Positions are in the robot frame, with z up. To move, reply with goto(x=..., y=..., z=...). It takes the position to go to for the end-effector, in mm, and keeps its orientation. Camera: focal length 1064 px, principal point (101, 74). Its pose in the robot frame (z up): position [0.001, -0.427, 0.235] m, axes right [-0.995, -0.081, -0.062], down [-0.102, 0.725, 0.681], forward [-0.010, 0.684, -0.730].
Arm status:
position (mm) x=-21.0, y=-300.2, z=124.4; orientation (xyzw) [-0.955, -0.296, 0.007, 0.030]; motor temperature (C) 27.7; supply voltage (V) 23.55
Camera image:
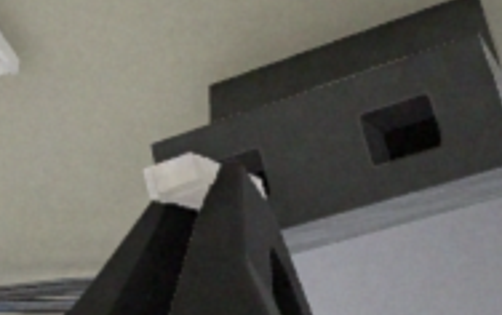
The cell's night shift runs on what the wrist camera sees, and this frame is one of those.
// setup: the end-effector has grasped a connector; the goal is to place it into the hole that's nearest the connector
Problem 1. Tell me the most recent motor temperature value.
27.7 C
